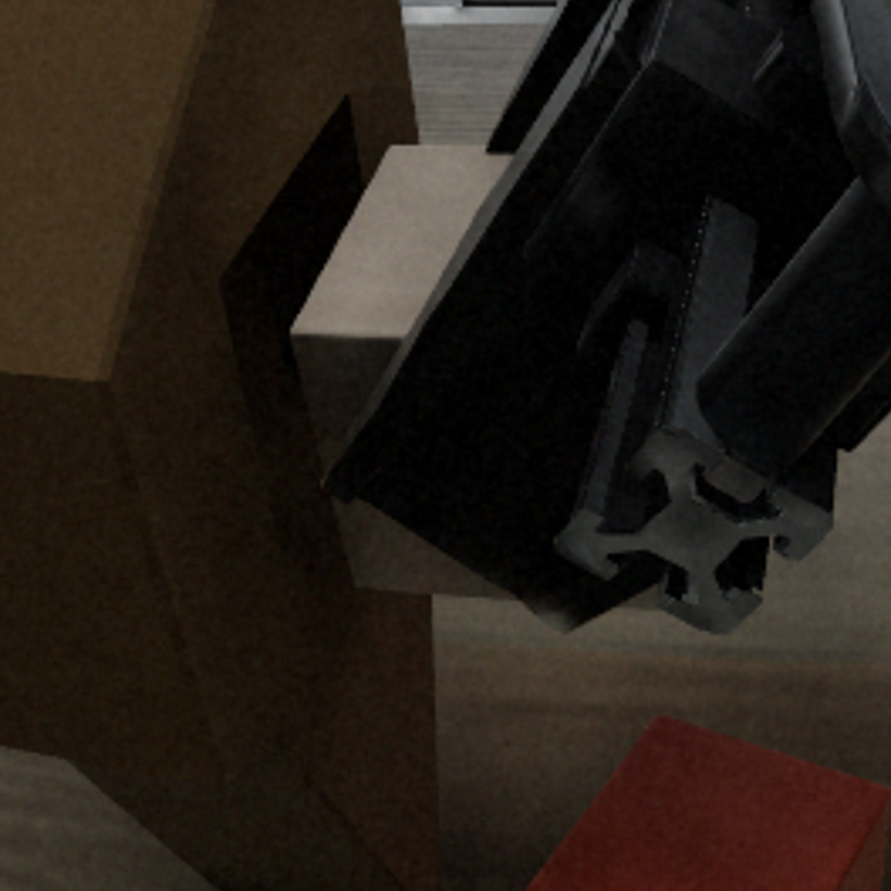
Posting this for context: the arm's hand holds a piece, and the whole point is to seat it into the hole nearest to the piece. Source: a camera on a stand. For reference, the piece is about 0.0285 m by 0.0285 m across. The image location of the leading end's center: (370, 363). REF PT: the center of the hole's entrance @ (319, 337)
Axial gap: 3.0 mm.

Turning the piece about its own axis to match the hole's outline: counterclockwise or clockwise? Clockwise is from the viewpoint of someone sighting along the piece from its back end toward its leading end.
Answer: Clockwise

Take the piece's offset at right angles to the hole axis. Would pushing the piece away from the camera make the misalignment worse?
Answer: Yes
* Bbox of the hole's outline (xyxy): [218, 91, 394, 597]
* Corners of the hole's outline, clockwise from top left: (348, 91), (394, 379), (291, 597), (218, 280)
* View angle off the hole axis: 70°
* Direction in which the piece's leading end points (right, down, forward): [-0.96, 0.01, 0.27]
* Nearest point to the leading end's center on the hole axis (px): (352, 339)
